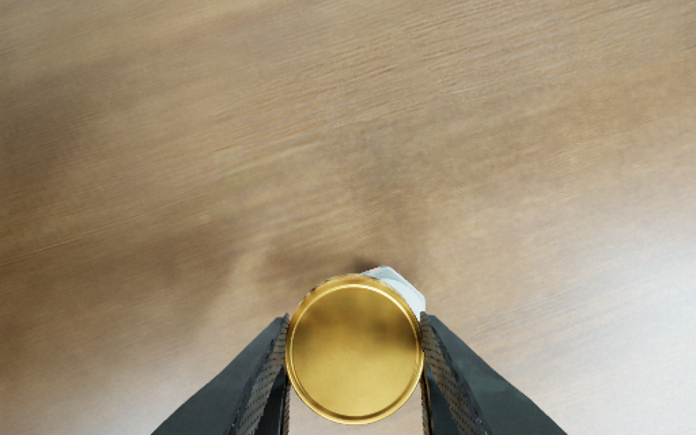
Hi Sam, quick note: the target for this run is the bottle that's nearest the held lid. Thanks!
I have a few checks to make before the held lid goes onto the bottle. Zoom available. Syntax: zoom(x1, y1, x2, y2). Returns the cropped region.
zoom(250, 215, 470, 435)
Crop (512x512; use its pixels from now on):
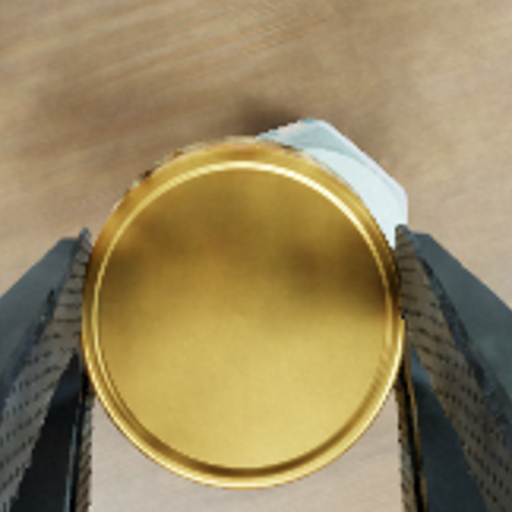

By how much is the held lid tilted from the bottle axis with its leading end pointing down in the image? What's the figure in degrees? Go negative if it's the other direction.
0

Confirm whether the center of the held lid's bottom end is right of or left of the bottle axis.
Left

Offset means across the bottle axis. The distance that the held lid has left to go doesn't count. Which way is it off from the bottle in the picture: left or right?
Left

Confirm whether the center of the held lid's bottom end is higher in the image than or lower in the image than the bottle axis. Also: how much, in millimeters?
Higher, 1.1 mm

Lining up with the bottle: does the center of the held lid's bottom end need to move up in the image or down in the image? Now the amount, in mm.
Down, 1.1 mm

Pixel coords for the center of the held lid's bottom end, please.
(241, 289)

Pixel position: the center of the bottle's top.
(313, 246)

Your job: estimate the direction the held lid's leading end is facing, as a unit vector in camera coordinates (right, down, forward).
[0.01, 0.12, 0.99]

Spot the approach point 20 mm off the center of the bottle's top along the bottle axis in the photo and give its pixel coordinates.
(325, 272)

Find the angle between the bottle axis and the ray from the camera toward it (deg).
12 degrees

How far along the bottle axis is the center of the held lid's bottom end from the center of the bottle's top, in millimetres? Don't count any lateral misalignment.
Can't tell exactly from nearly end-on: about 27 to 42 mm. A look from the side would help.

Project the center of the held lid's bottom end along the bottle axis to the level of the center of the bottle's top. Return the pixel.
(242, 239)
